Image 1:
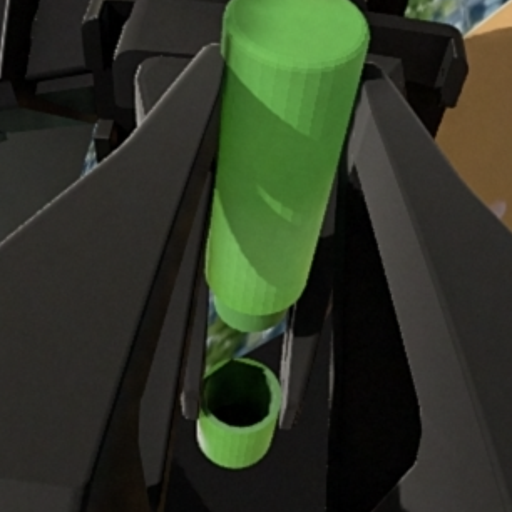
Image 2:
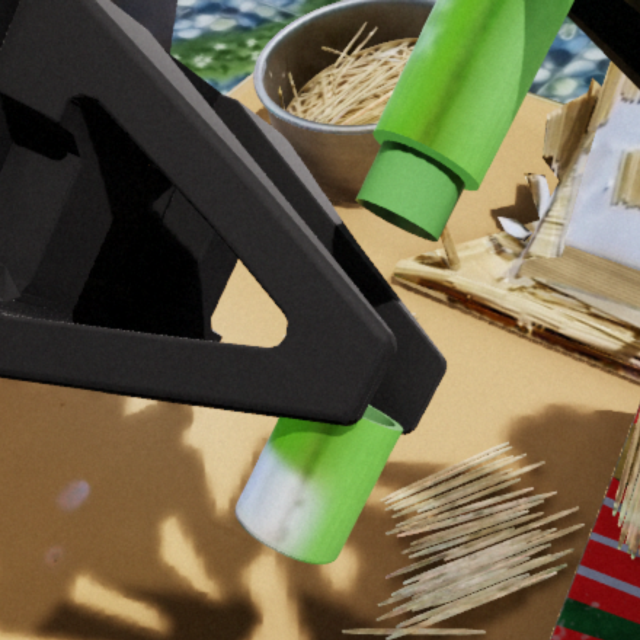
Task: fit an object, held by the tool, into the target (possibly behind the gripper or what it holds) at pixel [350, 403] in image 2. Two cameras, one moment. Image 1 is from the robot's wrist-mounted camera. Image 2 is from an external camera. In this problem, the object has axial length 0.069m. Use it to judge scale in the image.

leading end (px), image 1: (251, 300)
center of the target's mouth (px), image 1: (239, 394)
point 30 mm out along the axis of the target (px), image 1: (249, 330)
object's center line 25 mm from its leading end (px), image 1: (263, 223)
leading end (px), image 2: (396, 220)
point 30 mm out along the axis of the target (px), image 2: (435, 233)
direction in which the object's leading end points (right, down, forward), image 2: [-0.45, 0.89, 0.12]
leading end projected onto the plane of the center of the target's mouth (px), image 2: (316, 384)
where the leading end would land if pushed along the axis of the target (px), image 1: (241, 366)
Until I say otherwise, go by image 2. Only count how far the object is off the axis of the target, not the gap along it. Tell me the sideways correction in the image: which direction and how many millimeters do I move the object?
Right, 6.4 mm
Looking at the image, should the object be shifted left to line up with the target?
No
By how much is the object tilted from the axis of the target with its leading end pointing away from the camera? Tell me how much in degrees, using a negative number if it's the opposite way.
-0.6
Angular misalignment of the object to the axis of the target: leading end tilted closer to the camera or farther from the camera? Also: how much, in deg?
0.6 degrees closer
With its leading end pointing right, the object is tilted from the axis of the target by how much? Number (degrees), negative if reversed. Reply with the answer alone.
-0.2
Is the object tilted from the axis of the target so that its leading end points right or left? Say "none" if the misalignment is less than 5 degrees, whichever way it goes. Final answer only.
none
